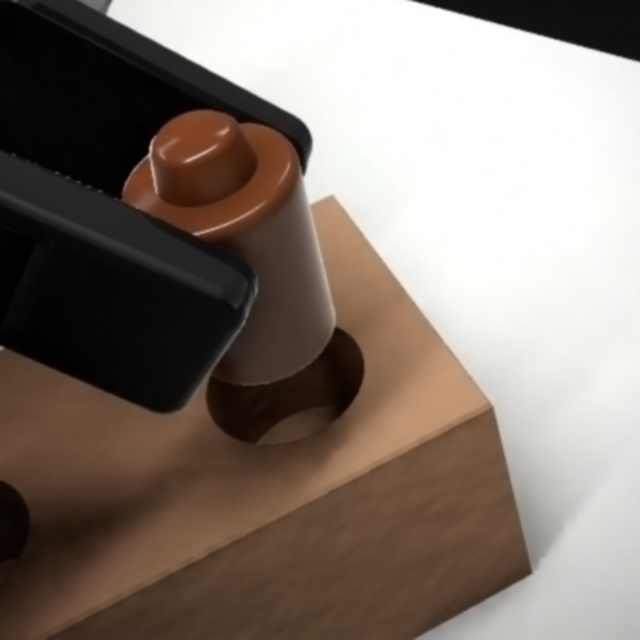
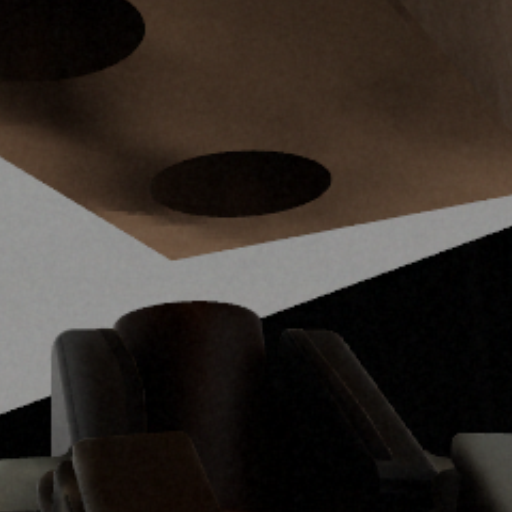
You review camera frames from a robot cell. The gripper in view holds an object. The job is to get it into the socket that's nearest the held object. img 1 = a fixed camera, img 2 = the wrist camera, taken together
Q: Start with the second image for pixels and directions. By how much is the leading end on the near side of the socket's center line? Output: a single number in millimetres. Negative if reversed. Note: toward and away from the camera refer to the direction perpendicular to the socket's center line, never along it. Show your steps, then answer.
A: The second image: leading end at (186, 322), socket at (239, 185)
The first image: leading end at (266, 333), socket at (284, 379)
Let g be the gap along the axis, d the offset away from the second image's camera, and s the offset to the right in the second image
s ≈ -7.0 mm
In the second image it looks 15.4 mm out along the axis: 0.93 g + 0.37 d + 0.01 s = 15.4
In the first image it looks -0.1 mm across the axis (right is positive): 0.95 d + 0.3 s = -0.1
Solving: g = 15.8 mm, d = 2.1 mm
=> -2.1
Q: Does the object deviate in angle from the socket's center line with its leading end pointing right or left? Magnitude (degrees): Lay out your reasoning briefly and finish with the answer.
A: Leading end at (186, 322)
10 mm back along its center line: (192, 408)
If it were straight, that would be at (190, 408)
The difference has a component of 2.2 px right
At about 9.0 px/mm, that's 2.2 / 9.0 = 0.2 mm
Its tail end leans asin(0.2 / 10) = 1° that way, so its leading end points left
=> 1° left
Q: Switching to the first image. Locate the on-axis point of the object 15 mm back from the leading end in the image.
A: (231, 238)
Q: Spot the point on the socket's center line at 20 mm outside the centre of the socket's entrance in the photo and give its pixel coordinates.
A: (243, 269)
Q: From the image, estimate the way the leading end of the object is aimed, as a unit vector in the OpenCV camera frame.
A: [0.20, 0.76, 0.62]
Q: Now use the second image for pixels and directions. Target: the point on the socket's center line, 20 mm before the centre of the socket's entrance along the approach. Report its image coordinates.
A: (250, 351)
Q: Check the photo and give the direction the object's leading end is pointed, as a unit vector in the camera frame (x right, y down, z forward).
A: [-0.01, -0.91, 0.41]
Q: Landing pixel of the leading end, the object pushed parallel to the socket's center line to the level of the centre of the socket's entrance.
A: (179, 195)
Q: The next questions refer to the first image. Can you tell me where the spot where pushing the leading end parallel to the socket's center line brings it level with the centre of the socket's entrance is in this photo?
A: (298, 418)
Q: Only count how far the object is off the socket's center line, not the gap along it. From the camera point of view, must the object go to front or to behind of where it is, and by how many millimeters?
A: To behind, 7.3 mm
